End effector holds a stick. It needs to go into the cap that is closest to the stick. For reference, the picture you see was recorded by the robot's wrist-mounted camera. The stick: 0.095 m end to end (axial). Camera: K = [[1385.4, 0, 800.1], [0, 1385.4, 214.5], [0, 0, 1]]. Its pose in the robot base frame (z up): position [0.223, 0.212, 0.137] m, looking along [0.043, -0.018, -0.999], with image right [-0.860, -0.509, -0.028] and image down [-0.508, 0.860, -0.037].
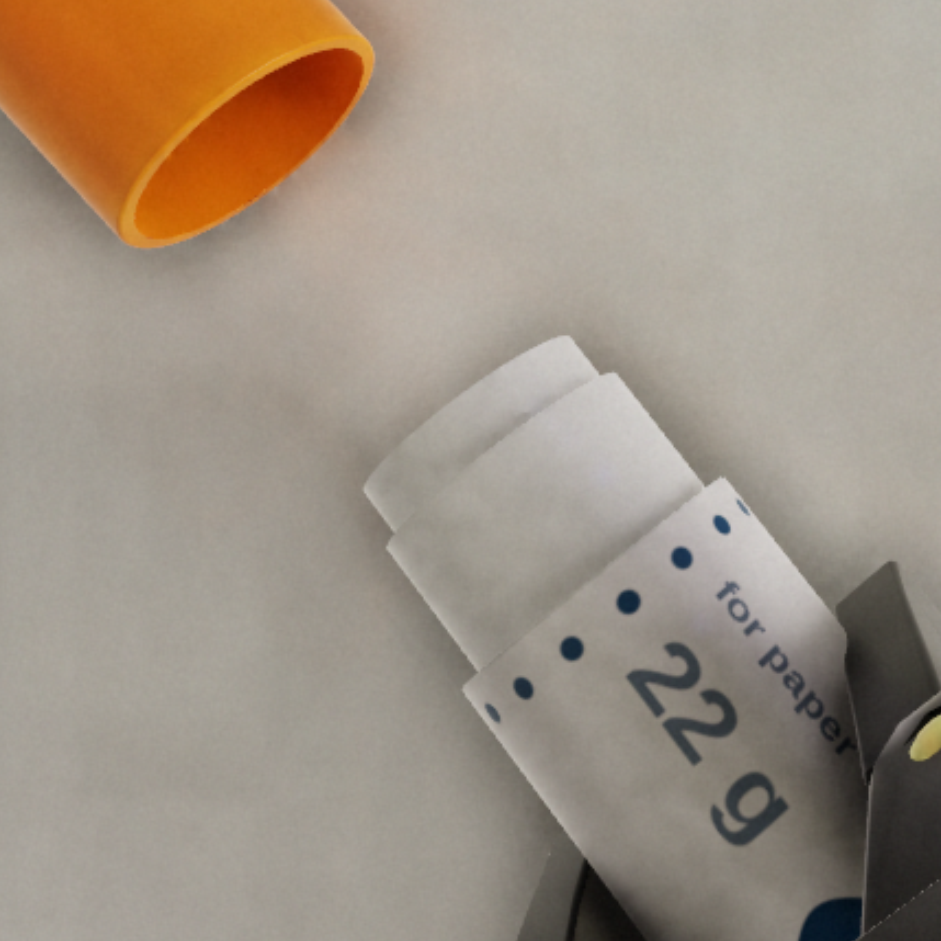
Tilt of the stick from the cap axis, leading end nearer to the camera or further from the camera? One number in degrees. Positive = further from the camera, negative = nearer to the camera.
4
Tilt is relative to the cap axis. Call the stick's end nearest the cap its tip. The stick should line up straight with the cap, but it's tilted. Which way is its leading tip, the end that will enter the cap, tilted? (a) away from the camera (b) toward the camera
a
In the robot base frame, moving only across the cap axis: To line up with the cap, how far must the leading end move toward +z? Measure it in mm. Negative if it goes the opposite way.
-4.3
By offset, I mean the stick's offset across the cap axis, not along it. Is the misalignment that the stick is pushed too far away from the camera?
No
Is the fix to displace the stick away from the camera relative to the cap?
Yes
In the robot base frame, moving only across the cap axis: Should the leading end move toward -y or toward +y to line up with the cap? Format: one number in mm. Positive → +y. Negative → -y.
-1.1
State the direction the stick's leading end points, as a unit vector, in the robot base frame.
[0.94, -0.34, -0.08]
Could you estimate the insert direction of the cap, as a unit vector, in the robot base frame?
[0.96, -0.27, 0.00]
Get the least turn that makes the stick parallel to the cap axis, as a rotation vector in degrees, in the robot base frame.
[-1, -5, 4]
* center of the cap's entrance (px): (254, 144)
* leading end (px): (470, 414)
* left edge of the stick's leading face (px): (366, 493)
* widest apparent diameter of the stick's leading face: 257 px
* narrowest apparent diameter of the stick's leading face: 41 px
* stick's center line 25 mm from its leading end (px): (649, 648)
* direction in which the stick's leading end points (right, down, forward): [-0.63, -0.77, 0.13]
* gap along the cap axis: 31.6 mm
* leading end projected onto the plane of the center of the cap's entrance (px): (223, 149)
